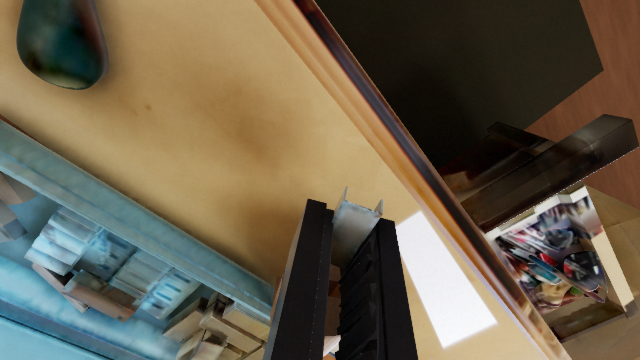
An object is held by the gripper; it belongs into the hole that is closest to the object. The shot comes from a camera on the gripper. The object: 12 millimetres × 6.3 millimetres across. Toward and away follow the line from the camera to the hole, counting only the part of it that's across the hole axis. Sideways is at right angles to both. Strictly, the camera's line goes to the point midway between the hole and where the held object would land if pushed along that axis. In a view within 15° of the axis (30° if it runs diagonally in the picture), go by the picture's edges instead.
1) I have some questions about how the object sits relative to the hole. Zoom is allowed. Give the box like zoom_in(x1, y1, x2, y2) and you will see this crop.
zoom_in(240, 150, 410, 320)
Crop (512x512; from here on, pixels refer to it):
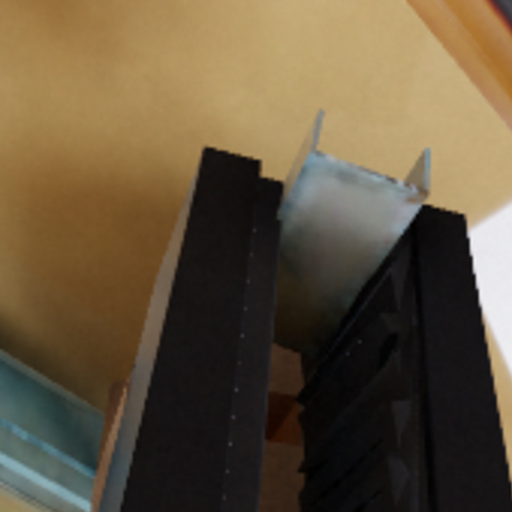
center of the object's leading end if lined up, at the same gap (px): (297, 348)
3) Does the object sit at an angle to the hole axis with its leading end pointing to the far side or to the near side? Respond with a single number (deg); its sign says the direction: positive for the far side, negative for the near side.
0
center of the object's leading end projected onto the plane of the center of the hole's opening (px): (236, 387)
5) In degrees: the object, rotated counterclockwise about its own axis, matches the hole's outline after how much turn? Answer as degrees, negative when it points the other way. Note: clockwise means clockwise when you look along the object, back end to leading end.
10
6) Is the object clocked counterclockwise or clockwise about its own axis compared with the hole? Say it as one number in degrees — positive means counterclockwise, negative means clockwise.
-10
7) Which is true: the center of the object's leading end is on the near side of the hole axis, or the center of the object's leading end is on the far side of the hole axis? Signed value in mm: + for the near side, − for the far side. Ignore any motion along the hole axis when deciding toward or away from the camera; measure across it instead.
-1.5
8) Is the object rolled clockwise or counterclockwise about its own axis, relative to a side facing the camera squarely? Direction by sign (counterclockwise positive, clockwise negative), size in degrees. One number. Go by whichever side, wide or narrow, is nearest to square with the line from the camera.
16
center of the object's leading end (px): (273, 320)
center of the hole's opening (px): (257, 413)
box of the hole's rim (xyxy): [210, 381, 301, 446]
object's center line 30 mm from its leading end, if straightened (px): (357, 167)
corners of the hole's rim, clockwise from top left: (214, 381), (300, 396), (301, 446), (210, 431)
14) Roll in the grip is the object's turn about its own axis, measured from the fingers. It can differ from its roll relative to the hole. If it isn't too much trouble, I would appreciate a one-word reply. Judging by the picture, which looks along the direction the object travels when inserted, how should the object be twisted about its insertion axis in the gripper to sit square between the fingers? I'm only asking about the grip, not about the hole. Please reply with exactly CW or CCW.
CCW
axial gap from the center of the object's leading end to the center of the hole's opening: 18.7 mm
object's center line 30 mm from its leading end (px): (361, 170)
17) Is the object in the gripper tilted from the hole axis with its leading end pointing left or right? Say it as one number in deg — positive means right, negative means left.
-1
